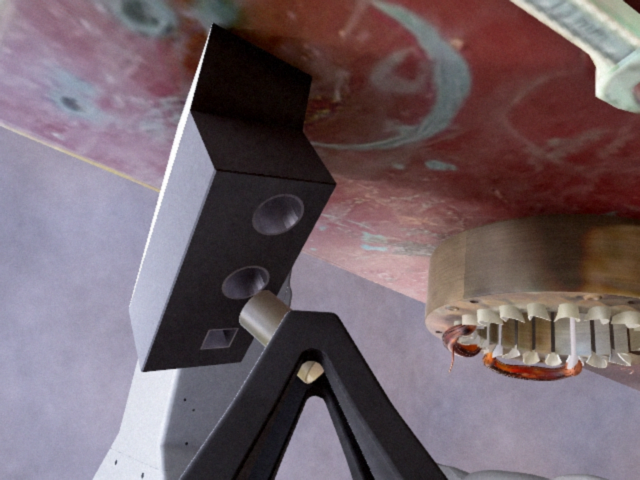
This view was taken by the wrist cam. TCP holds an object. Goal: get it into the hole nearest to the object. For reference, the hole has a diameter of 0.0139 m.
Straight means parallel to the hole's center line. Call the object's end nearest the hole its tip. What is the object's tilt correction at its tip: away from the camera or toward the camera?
The tip needs 6° away from the camera.

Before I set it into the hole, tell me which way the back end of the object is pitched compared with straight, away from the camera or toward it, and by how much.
Away from the camera by 6°

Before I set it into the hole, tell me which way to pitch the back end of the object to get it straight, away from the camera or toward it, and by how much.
Toward the camera by 6°

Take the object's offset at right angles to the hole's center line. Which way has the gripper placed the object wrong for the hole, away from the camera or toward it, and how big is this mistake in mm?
Toward the camera, 2 mm.

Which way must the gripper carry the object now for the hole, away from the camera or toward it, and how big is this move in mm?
Away from the camera, 2 mm.

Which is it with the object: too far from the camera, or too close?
Too close to the camera, 2 mm.

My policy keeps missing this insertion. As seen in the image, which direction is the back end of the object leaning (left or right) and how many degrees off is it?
Right, 24 degrees

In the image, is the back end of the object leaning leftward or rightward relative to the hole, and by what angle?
Rightward, 24°
